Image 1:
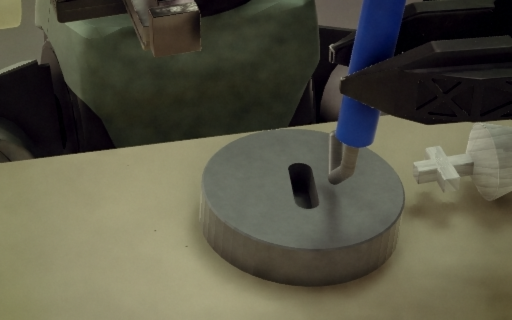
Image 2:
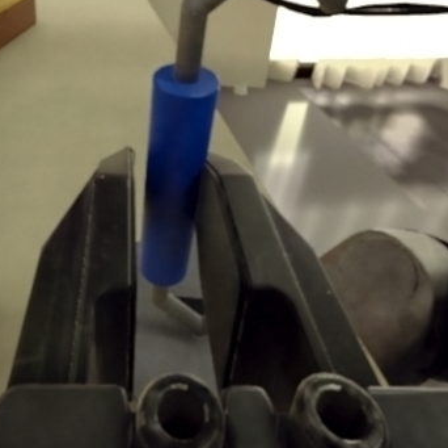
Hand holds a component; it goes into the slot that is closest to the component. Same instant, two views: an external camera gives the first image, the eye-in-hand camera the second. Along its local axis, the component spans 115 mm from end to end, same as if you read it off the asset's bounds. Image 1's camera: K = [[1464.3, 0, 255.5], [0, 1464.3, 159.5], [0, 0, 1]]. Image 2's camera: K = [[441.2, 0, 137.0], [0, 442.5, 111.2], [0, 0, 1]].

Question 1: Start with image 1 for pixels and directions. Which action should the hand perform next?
Swing the component's top 4 degrees left, pivoting on its bottom. Move the component 10.3 mm left. Then guide it straight in.
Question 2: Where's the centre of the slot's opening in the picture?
(303, 185)
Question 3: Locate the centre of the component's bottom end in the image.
(333, 183)
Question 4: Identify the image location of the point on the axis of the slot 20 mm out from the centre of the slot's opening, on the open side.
(309, 138)
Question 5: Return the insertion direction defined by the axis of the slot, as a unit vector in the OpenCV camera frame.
[-0.07, 0.81, 0.58]
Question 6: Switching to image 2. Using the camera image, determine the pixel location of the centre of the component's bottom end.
(198, 331)
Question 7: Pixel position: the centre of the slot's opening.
(205, 310)
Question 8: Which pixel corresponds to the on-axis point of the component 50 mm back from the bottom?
(225, 213)
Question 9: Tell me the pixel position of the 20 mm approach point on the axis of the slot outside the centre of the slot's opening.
(214, 267)
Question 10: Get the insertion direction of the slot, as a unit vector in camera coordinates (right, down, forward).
[-0.07, 0.86, 0.50]
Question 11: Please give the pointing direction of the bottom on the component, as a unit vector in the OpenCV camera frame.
[-0.05, 0.83, 0.56]
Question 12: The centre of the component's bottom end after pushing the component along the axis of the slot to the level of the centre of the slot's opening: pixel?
(197, 338)
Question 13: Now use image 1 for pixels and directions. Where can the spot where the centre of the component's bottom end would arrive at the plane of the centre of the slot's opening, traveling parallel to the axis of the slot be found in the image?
(332, 190)
